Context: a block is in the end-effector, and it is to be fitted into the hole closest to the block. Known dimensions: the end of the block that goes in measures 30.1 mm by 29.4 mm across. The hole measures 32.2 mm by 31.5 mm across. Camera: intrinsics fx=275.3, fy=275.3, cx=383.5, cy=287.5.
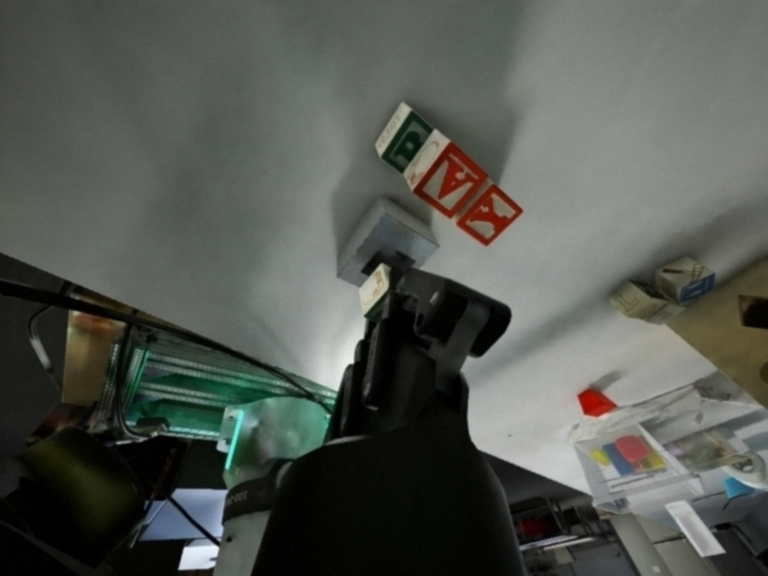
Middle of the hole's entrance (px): x=388, y=266
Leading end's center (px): x=384, y=284
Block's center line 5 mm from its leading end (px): x=386, y=288
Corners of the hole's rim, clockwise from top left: x=383, y=242, x=416, y=261, x=392, y=287, x=360, y=272
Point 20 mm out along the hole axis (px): x=392, y=282
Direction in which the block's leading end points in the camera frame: [-0.19, -0.61, 0.77]
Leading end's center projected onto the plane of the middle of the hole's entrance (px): x=383, y=276
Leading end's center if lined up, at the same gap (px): x=390, y=274
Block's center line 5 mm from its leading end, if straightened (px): x=385, y=288

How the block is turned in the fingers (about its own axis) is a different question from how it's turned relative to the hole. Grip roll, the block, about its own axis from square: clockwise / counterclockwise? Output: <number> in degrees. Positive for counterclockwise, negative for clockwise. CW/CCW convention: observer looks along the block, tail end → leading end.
-11

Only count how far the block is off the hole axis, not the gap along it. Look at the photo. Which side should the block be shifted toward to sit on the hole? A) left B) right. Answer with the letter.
B

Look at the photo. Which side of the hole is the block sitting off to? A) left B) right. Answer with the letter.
A

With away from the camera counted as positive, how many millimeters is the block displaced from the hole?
8.4 mm

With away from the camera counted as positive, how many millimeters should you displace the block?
-8.4 mm

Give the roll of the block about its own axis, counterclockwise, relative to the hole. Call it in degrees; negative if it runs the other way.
-3

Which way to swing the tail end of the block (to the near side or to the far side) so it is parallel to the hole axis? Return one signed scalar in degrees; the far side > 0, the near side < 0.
1
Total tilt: 5°
